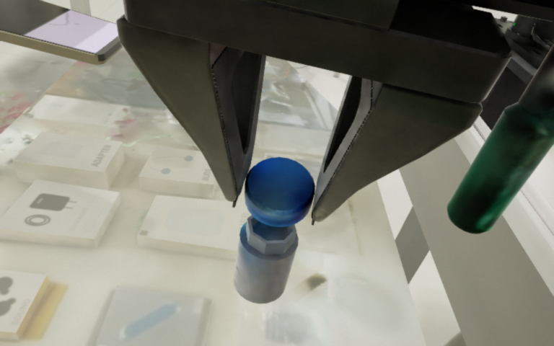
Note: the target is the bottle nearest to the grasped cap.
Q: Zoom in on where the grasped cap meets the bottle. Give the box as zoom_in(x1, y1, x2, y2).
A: zoom_in(210, 160, 350, 300)
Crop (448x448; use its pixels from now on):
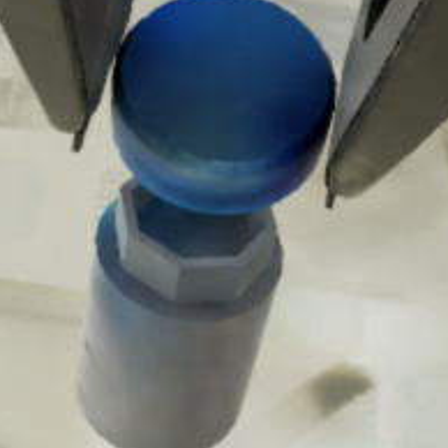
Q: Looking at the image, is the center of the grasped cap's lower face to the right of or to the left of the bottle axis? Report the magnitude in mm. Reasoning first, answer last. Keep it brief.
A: Leading end at (219, 119), bottle at (198, 207)
Gap along the axis ≈ 15.4 mm
Pushed straight on, it lands at (199, 207)
Its miss has a component of 1.3 px to the right
Scale that way ≈ 7.81 px/mm
Offset = 1.3 / 7.81 = 0.2 mm
Answer: 0.2 mm right
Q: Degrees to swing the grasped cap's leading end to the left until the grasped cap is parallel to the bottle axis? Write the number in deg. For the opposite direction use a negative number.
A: +2
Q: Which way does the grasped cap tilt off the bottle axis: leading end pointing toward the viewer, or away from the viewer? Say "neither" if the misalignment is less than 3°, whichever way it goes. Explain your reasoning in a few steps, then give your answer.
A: If it were straight, the grasped cap would be seen about 48° from end-on
It's seen about 34° from end-on
Its tail end leans 48 - 34 = 14° toward the viewer, so its leading end points away from the viewer
Answer: Away
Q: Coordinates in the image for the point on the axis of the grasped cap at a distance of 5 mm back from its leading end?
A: (222, 96)
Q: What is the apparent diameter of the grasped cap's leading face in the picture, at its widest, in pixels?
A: 216
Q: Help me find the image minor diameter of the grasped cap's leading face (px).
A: 179
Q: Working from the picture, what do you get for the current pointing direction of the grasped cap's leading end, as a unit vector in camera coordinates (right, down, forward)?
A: [-0.08, 0.60, 0.80]
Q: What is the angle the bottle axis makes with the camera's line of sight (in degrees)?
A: 44
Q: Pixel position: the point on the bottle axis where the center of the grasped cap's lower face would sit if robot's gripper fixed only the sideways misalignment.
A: (217, 119)
